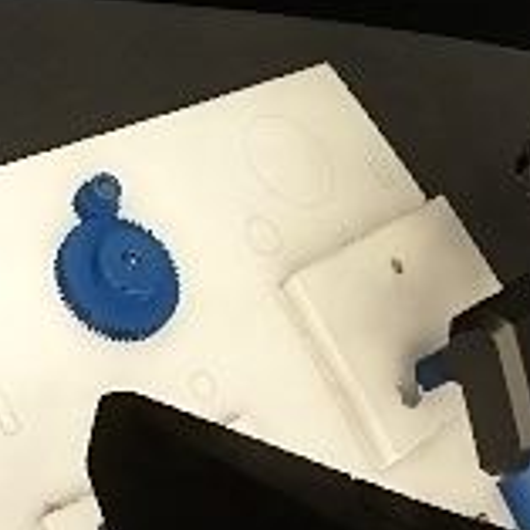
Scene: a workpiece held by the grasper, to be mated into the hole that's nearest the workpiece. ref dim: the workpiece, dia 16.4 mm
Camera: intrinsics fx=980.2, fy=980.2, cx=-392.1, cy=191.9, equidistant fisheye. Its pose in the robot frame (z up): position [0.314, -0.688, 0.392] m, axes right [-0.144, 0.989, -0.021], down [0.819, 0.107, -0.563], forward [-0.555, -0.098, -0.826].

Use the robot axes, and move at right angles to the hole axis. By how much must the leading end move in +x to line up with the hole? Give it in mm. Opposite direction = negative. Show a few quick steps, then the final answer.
Move down in the image ≈ 1.9 mm, along [0.90, 0.44, 0.00]
Move away from the camera ≈ -10.9 mm, along [-0.44, 0.90, 0.00]
x: 1.9 × 0.9 + -10.9 × -0.44 = 6.5 mm
Answer: +6.5
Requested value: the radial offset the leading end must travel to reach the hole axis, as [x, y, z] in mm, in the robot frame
[6.5, -8.9, 0.0]
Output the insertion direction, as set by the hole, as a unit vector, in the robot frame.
[0.00, 0.00, -1.00]
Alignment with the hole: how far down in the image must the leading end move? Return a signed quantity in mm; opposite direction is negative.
+1.9
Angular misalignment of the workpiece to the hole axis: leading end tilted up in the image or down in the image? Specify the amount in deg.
Can't tell exactly from this view: somewhere between 13 degrees up and 20 degrees down. I'd look again from closer, or from another side.
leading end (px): (424, 375)
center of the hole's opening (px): (408, 391)
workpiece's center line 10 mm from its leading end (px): (437, 368)
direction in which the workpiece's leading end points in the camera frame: [-0.04, 0.47, 0.88]
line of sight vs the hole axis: 48 degrees
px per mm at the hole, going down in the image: 2.0
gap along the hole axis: 4.7 mm
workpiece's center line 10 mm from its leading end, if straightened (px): (436, 366)
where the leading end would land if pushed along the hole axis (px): (418, 380)
